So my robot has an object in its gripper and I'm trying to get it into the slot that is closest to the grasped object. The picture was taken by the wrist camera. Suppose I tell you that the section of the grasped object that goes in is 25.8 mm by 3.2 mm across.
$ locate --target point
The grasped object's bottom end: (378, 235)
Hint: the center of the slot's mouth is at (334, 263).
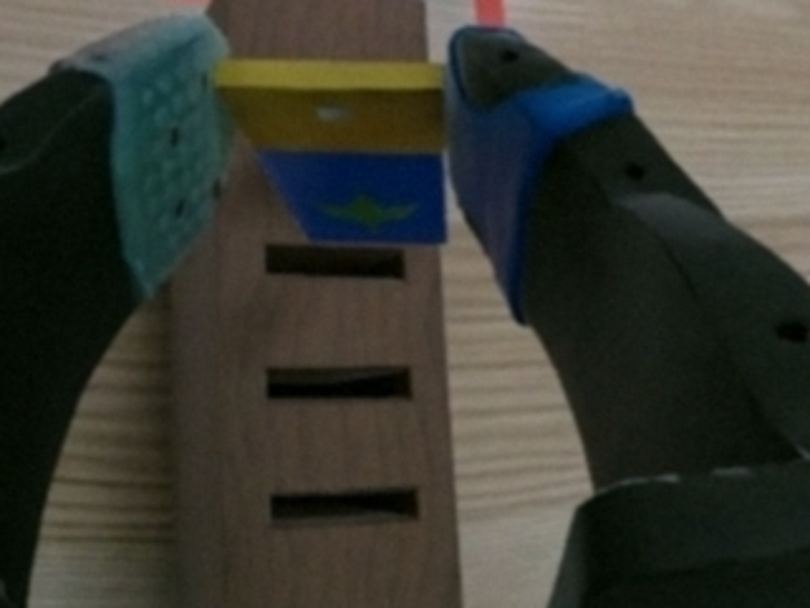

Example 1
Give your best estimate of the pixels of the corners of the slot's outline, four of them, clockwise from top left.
(262, 242), (403, 250), (404, 281), (262, 276)

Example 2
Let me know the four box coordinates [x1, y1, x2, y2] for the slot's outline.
[262, 242, 404, 281]

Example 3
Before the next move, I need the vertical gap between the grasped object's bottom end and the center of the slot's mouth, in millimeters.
12.9 mm

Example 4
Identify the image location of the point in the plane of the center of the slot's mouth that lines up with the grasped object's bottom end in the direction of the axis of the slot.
(354, 248)

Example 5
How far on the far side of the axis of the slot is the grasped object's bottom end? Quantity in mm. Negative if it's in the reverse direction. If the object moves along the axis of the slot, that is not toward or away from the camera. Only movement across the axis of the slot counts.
5.1

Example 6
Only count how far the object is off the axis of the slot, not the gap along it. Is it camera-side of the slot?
No.

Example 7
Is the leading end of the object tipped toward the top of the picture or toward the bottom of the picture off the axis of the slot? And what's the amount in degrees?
Down, 13.9 degrees

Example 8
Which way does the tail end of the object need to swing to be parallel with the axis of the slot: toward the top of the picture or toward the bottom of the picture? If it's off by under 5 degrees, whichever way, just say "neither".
Down

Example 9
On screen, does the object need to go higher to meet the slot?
No

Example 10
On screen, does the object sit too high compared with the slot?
Yes

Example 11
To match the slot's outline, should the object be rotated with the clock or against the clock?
against

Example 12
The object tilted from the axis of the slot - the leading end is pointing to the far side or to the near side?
Far side
